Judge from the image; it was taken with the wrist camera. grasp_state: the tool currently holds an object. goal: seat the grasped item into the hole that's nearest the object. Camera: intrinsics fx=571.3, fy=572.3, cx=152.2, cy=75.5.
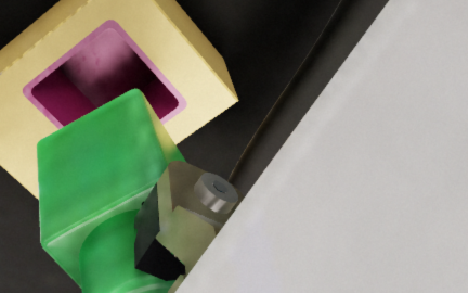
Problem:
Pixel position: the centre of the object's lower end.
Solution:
(114, 152)
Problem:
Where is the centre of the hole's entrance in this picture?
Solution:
(105, 97)
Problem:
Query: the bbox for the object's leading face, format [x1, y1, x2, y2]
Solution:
[33, 83, 188, 214]
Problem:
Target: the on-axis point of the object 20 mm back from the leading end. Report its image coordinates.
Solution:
(125, 202)
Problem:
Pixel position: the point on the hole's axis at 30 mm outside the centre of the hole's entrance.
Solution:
(100, 147)
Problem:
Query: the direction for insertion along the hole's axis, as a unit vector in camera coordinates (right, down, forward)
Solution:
[-0.03, -0.41, 0.91]
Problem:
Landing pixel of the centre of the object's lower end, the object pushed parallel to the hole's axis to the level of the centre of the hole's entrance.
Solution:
(117, 101)
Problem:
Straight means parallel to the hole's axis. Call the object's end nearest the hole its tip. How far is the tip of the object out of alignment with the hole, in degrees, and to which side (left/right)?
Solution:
10 degrees, left
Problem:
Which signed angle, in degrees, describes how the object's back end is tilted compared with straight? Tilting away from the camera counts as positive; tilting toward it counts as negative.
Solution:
+4°
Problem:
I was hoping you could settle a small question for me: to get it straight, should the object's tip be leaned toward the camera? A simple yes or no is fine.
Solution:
No
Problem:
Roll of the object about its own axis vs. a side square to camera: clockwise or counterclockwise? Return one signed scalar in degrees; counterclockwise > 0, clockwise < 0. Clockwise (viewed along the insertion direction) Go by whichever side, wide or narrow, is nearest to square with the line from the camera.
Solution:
19
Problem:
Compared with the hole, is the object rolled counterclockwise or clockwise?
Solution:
Clockwise
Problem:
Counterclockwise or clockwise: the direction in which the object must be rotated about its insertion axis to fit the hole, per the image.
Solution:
counterclockwise
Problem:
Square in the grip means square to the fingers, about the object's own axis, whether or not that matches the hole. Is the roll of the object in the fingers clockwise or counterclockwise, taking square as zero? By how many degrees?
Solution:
33 deg clockwise
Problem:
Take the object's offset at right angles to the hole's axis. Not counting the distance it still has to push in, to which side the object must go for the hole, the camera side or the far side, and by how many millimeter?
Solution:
To the camera side, 1.1 mm.
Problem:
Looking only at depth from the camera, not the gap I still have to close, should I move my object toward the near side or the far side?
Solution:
Toward the near side.
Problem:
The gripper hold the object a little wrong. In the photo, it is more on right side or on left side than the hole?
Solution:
Right side
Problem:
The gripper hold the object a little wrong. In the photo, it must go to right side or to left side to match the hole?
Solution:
Left side
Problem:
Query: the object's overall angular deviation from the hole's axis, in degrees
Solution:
11
